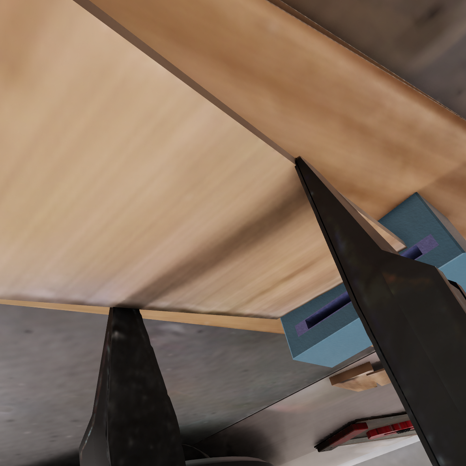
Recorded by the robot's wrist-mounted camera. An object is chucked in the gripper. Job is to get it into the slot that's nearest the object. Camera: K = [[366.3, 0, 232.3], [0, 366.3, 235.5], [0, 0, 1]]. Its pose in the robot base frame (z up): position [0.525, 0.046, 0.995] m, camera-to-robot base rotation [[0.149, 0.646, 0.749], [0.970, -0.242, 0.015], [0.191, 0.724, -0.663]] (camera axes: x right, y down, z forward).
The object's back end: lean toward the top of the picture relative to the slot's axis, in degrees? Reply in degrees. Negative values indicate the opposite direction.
-3
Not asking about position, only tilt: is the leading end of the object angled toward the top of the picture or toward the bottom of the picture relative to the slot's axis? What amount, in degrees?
3 degrees up
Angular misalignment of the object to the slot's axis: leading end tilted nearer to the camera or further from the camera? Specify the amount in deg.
14 degrees further
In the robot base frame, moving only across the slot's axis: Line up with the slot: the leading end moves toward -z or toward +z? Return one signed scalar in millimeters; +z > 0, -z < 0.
-5.1
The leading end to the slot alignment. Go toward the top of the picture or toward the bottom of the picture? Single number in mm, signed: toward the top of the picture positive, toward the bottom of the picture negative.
1.2
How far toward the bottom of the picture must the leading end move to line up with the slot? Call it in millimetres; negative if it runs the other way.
-1.2
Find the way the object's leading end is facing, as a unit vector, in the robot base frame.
[0.80, 0.55, -0.23]
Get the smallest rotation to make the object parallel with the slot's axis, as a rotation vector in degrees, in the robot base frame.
[9, -10, 6]
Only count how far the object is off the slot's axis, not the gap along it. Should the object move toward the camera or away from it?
away
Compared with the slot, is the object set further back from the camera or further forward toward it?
Further forward
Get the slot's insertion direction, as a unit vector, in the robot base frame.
[0.75, 0.66, 0.00]
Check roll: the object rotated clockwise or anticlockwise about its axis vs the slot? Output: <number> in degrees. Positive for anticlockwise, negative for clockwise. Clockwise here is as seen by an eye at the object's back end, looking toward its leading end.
-3
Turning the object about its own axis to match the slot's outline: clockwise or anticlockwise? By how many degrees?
3 degrees anticlockwise
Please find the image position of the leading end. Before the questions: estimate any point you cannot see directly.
(334, 283)
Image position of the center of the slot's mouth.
(357, 290)
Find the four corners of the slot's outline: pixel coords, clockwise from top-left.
(305, 320), (416, 244), (422, 254), (308, 329)
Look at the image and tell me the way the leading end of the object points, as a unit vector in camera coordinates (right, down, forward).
[0.61, 0.22, 0.76]
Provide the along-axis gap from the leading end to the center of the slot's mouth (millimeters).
24.2
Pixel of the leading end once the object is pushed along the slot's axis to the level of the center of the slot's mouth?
(366, 297)
